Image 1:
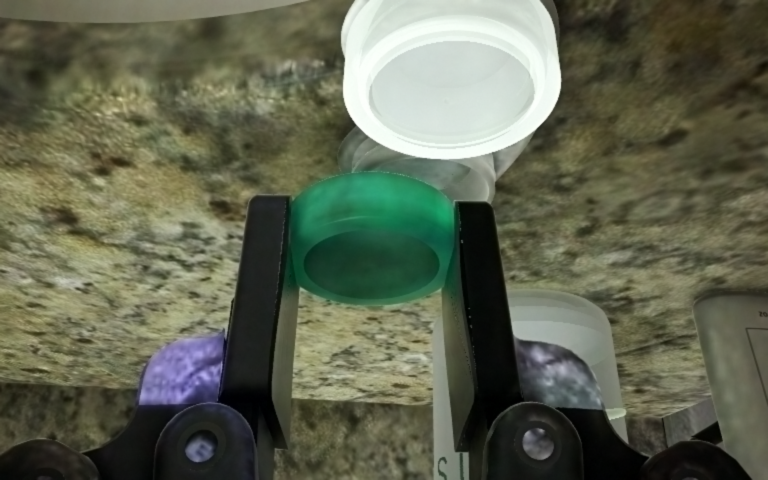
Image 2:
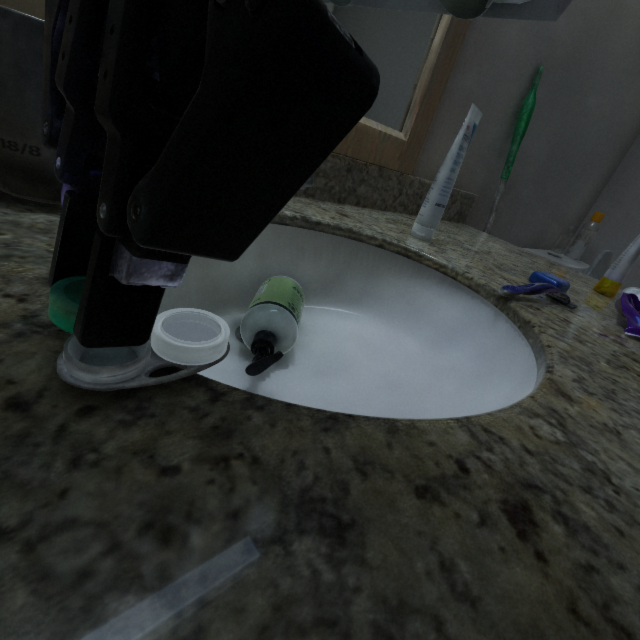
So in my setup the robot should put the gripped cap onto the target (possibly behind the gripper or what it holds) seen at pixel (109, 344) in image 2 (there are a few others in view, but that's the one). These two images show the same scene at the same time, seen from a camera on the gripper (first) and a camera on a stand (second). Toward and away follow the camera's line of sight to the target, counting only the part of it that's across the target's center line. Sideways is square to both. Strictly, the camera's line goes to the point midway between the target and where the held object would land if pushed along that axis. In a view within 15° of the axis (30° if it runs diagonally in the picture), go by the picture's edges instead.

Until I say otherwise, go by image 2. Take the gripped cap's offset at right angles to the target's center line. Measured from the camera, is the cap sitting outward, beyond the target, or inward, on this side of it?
Outward
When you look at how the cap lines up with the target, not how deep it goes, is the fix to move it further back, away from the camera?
No
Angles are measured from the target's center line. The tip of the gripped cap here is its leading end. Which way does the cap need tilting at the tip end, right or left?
Right
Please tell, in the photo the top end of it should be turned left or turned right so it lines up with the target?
left
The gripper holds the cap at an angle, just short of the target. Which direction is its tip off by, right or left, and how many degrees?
Left, 6 degrees
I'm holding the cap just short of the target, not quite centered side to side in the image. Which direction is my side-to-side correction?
Rightward.
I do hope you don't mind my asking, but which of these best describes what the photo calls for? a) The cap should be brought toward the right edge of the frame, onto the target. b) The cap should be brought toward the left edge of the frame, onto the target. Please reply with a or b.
a
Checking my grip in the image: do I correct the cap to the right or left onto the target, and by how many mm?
Right, 2 mm
